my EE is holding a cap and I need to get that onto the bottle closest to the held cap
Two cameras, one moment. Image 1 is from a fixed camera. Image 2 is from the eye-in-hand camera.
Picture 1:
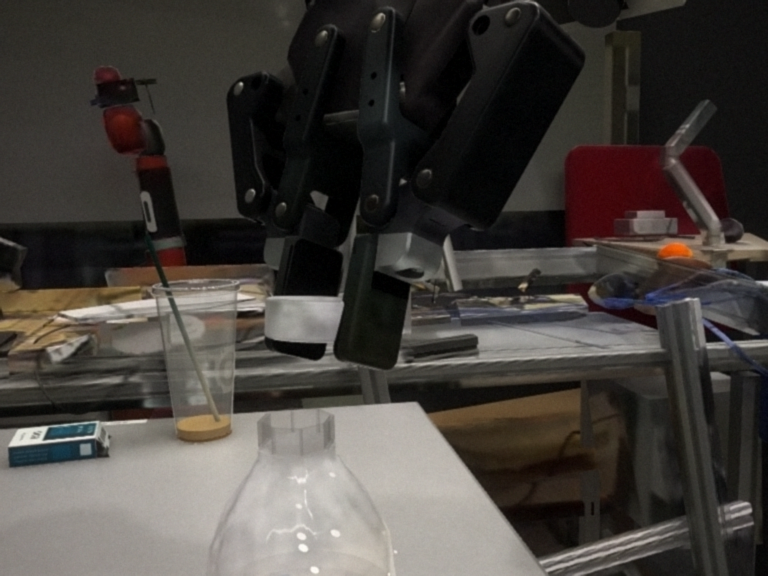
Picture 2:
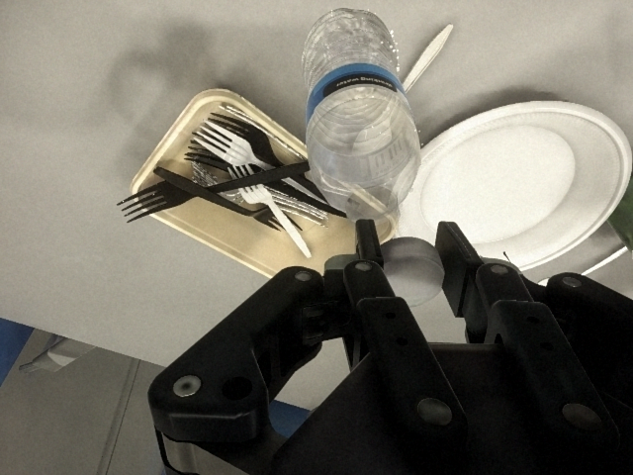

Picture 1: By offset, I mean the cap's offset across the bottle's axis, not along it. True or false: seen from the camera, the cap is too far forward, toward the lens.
True

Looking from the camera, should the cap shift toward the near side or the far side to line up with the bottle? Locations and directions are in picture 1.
Far side

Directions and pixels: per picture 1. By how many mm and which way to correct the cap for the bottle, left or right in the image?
6.4 mm left

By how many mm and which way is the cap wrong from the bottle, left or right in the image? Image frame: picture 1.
6.4 mm right

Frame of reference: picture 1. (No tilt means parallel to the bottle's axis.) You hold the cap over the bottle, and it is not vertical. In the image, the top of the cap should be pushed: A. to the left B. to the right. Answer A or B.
A

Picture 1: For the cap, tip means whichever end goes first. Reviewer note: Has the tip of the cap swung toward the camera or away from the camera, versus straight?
The tip has swung 5° toward the camera.
